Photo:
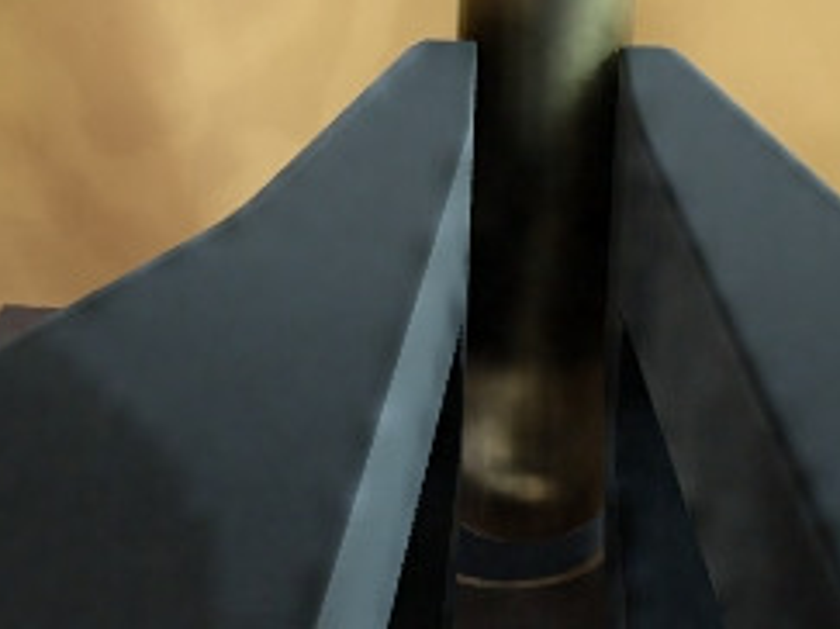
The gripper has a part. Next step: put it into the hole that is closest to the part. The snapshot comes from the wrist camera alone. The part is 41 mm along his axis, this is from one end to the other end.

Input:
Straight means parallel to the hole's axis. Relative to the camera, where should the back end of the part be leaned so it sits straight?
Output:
Toward the camera
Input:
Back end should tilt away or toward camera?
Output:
toward
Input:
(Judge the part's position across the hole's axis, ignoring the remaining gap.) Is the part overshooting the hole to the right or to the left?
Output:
right
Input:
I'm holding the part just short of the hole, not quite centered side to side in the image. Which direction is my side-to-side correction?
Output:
Leftward.
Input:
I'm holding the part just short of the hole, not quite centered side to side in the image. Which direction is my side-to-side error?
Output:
Rightward.
